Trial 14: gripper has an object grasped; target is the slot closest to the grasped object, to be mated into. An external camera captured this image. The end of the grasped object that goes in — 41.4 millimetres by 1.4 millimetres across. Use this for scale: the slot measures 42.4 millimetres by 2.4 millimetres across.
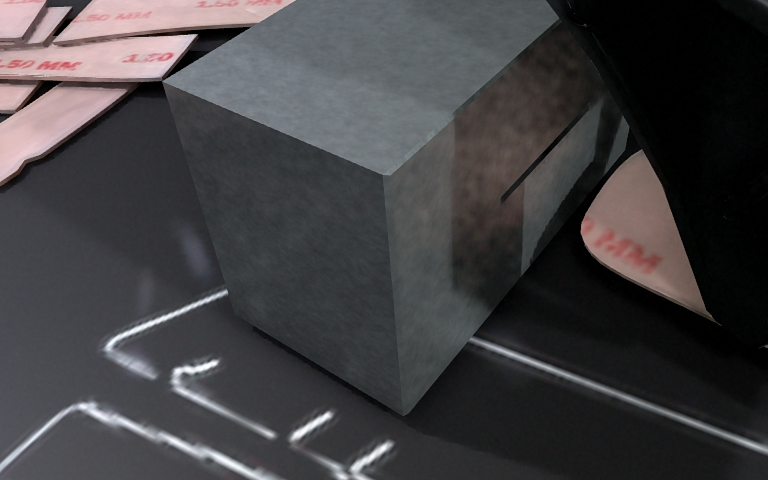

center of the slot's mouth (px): [547, 150]
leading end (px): [600, 191]
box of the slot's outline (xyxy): [500, 101, 590, 206]
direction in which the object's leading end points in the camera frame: [-0.77, -0.36, 0.53]
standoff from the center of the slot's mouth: 9 mm
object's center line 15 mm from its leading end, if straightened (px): [658, 213]
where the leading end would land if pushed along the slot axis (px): [568, 179]
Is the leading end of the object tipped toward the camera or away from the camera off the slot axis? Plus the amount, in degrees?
away, 4°
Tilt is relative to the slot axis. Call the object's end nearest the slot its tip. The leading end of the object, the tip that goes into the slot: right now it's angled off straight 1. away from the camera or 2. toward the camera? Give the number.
1
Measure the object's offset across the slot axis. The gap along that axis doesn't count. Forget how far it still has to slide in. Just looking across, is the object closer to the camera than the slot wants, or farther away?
farther away
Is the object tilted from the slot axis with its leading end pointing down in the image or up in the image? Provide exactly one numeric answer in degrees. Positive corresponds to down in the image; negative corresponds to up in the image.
1
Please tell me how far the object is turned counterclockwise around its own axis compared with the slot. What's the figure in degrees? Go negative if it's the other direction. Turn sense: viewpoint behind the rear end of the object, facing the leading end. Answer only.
14
